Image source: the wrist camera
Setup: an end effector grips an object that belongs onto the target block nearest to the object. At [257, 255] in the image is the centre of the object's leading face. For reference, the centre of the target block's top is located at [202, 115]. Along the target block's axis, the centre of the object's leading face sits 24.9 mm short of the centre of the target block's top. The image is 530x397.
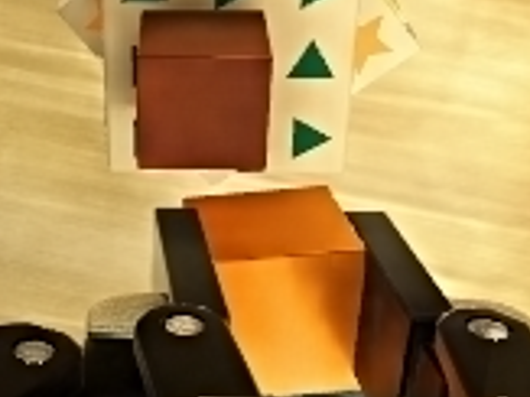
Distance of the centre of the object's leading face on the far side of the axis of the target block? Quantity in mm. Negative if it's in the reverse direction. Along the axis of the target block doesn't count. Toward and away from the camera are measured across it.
16.4

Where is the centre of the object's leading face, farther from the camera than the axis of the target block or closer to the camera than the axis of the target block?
farther

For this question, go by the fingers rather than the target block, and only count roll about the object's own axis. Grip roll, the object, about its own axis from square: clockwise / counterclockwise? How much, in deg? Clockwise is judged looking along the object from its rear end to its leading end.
6° counterclockwise

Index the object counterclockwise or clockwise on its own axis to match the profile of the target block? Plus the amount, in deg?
4° clockwise

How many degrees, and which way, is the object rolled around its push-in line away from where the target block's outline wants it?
4° counterclockwise.

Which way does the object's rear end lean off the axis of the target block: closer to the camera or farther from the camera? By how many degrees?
6° closer

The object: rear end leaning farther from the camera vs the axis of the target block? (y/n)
no

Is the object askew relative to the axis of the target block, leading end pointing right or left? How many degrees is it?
6° left
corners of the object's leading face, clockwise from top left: [182, 196], [328, 183], [328, 311], [190, 322]
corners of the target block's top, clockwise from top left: [135, 55], [274, 56], [266, 172], [136, 170]
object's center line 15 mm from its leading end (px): [272, 296]
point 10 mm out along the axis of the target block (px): [203, 139]
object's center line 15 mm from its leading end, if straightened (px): [262, 305]
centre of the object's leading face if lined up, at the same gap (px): [204, 178]
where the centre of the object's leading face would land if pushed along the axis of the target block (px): [250, 186]
